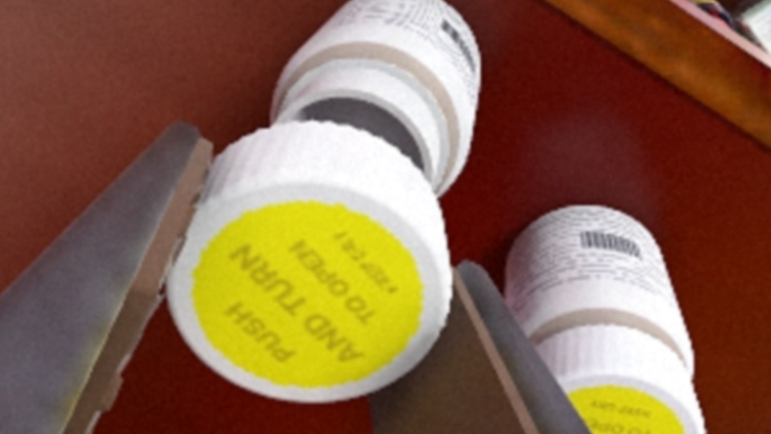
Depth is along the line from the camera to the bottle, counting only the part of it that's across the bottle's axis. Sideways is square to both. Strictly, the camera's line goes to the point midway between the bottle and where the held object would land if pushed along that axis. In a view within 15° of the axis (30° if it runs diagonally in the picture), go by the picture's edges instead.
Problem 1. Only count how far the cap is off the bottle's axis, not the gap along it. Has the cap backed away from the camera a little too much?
No
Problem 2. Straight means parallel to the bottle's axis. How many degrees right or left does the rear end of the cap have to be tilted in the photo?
10° left.
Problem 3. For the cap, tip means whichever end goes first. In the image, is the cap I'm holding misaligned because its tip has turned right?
No
